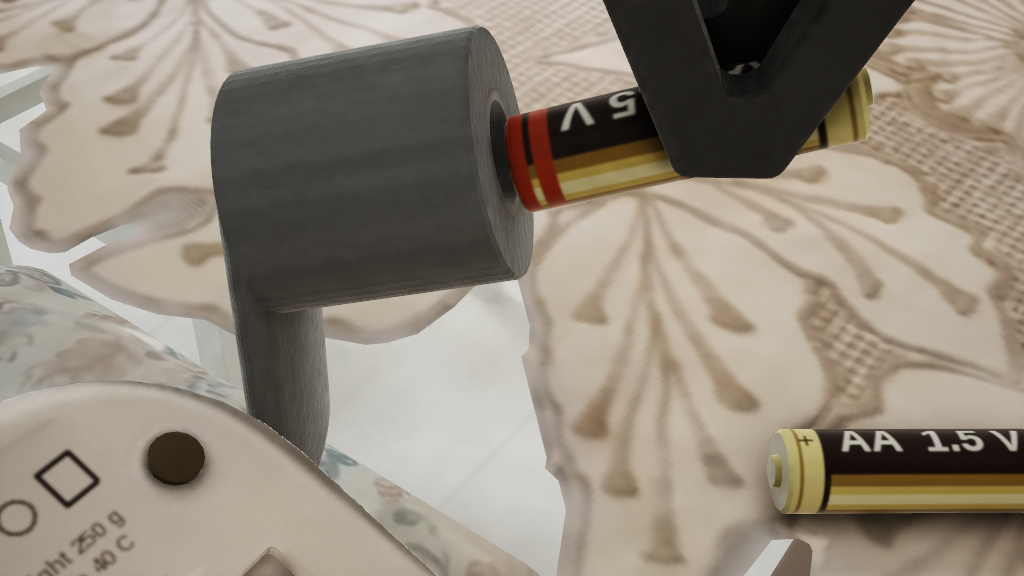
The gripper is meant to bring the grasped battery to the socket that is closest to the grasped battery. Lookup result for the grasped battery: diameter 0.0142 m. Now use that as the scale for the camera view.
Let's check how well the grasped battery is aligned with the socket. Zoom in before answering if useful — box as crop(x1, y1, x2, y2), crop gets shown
crop(390, 60, 670, 340)
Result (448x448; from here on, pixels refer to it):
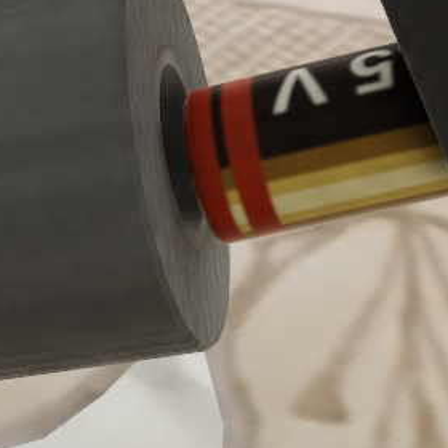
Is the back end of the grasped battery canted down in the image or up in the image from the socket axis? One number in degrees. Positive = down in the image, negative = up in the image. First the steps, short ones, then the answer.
Leading end at [201, 169]
10 mm back along its center line: [309, 145]
If it were straight, that would be at [310, 151]
The difference has a component of 6.8 px up in the image
At about 11.29 px/mm, that's 6.8 / 11.29 = 0.6 mm
Its back end leans asin(0.6 / 10) = 3° that way, so its leading end points down in the image
Final answer: -3
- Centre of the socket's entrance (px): [182, 148]
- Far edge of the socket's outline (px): [198, 146]
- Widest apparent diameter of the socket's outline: 170 px
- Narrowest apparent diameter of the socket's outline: 35 px
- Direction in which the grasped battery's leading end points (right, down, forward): [-0.96, 0.20, 0.21]
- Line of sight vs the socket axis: 78°
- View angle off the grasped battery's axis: 79°
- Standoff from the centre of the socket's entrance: 1.5 mm
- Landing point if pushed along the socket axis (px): [185, 172]
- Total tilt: 3°
